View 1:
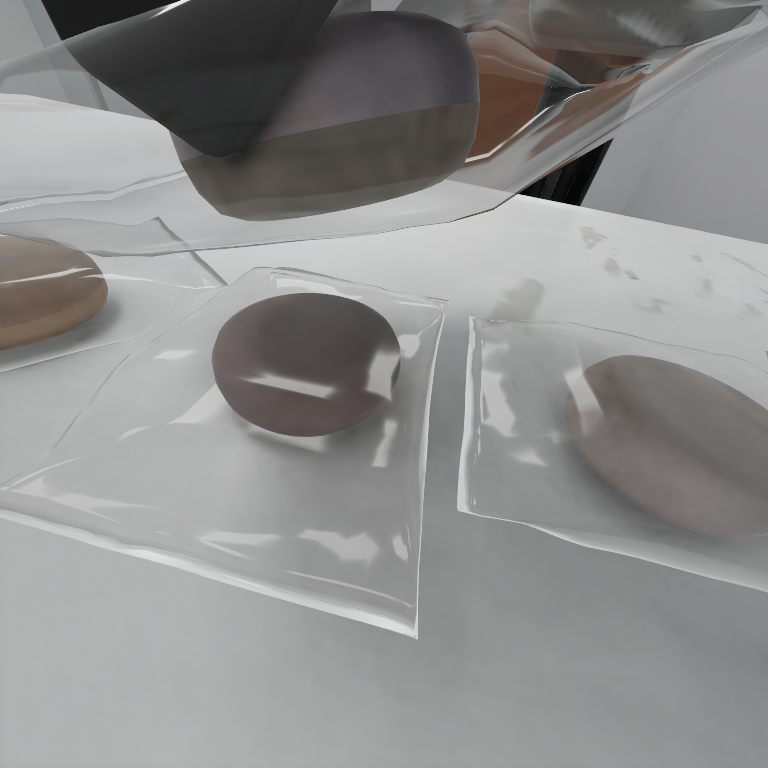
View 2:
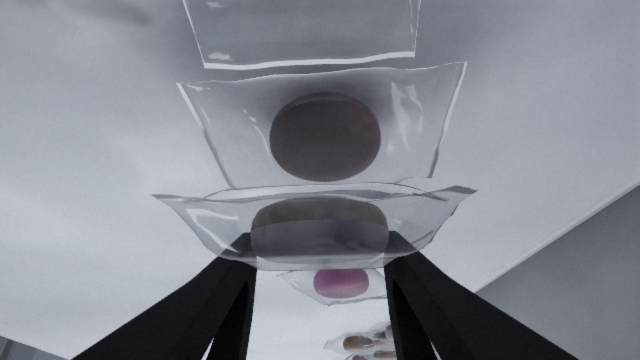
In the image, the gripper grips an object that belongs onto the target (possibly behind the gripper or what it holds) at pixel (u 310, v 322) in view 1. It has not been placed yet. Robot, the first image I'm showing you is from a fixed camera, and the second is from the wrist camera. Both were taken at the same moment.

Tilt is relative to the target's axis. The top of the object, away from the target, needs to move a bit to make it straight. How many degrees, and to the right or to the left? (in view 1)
14° to the right

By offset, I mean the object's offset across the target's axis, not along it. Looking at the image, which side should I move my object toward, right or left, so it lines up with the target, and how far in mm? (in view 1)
Left, 7 mm

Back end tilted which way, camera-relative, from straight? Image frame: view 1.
Away from the camera.

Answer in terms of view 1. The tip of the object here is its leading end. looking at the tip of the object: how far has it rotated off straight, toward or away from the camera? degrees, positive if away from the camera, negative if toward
-7°

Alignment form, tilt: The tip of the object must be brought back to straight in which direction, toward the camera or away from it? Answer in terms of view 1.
The tip must be brought back 7° away from the camera.
